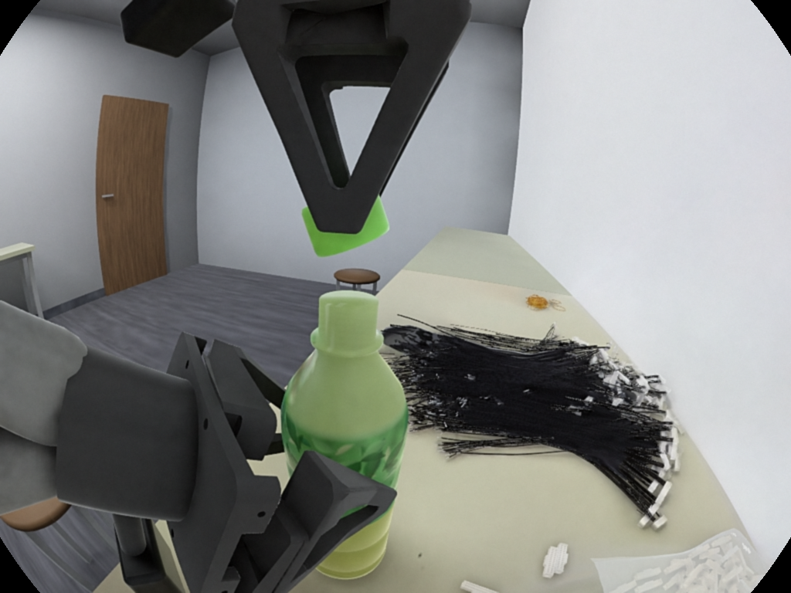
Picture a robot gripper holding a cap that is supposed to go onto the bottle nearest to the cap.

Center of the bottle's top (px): (349, 299)
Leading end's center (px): (353, 241)
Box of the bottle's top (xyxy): [319, 289, 378, 310]
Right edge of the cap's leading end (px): (389, 227)
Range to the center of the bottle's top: 12.9 cm
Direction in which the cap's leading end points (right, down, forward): [0.32, 0.88, 0.36]

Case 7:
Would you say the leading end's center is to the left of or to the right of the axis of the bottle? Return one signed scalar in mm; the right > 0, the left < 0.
0

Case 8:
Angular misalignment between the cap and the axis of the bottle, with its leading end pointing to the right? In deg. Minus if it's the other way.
24

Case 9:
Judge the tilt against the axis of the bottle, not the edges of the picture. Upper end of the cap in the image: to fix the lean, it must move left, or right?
right
